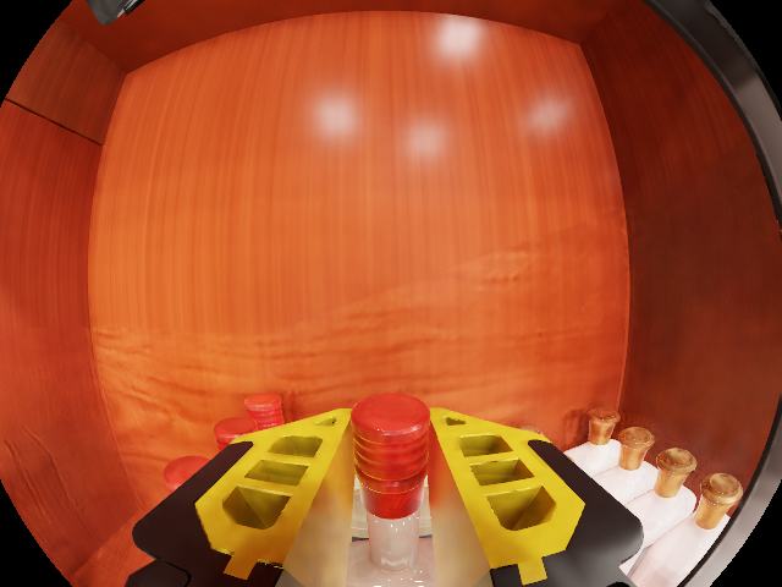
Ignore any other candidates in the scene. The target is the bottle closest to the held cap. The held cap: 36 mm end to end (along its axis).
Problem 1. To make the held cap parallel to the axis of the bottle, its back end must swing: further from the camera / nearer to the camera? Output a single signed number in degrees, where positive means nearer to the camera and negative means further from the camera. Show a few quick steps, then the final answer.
Lower end at (392, 497)
30 mm back along its center line: (390, 428)
If it were straight, that would be at (389, 422)
The difference has a component of 5.3 px nearer to the camera
At about 1.53 px/mm, that's 5.3 / 1.53 = 3.5 mm
Its back end leans asin(3.5 / 30) = 7° that way, so its lower end points further from the camera
Answer: -7

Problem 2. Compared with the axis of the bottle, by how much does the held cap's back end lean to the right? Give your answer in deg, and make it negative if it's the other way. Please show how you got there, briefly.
Lower end at (392, 497)
30 mm back along its center line: (390, 428)
If it were straight, that would be at (389, 422)
The difference has a component of 0.9 px to the right
At about 3.45 px/mm, that's 0.9 / 3.45 = 0.3 mm
Its back end leans asin(0.3 / 30) = 1° that way, so its lower end points to the left
Answer: 1

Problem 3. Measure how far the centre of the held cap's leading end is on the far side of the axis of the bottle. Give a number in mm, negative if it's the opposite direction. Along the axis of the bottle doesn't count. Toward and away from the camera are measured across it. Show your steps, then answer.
Lower end at (392, 497), bottle at (392, 501)
Gap along the axis ≈ 1.5 mm
Pushed straight on, it lands at (392, 501)
Its miss has a component of 0.6 px further from the camera
Scale that way ≈ 1.83 px/mm
Offset = 0.6 / 1.83 = 0.3 mm
Answer: 0.3
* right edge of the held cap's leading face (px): (423, 496)
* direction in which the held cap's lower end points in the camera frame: [0.02, 0.99, 0.15]
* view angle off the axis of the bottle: 48 deg
